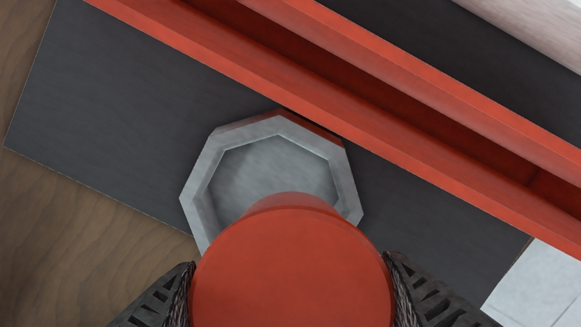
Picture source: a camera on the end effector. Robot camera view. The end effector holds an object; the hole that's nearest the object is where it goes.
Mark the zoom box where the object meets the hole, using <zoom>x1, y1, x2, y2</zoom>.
<zoom>190, 7, 510, 327</zoom>
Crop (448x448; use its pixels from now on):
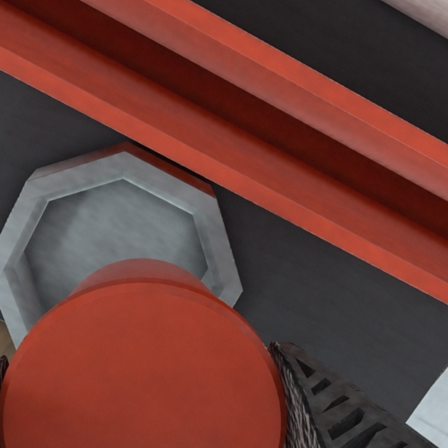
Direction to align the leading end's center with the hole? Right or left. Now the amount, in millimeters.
left, 7 mm
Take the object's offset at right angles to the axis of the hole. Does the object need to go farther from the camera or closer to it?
Closer to the camera, by 2 mm.
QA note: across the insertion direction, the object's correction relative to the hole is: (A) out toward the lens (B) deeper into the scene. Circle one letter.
A
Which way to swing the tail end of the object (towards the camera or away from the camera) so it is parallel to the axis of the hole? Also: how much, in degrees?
away, 6°
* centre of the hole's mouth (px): (113, 279)
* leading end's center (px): (141, 341)
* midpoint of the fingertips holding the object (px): (139, 355)
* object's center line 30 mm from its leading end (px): (141, 413)
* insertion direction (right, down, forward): [0.00, -0.26, 0.97]
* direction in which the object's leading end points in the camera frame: [0.00, -0.16, 0.99]
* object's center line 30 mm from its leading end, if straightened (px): (141, 432)
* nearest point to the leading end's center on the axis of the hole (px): (107, 327)
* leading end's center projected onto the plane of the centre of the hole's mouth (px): (141, 290)
